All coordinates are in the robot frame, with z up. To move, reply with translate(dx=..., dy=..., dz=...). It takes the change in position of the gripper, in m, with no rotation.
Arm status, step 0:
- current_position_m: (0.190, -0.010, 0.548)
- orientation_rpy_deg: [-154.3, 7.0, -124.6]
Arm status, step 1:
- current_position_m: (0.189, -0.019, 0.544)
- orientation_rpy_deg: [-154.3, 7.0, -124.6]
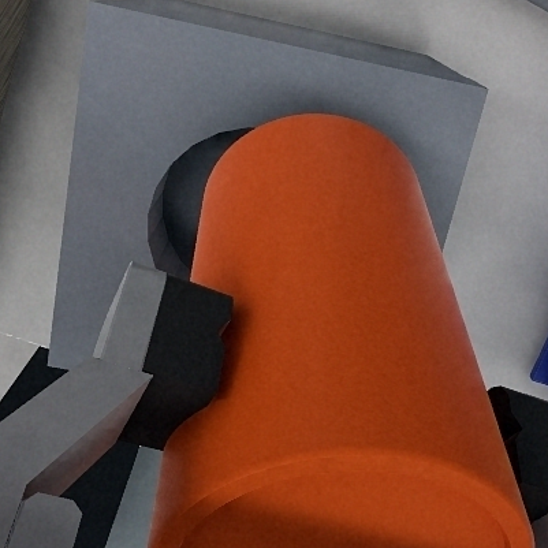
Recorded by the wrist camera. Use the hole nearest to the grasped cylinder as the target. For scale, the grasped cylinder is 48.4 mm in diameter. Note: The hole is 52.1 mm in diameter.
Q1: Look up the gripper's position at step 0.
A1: (0.190, -0.010, 0.548)
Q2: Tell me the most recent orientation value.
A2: [-154.3, 7.0, -124.6]
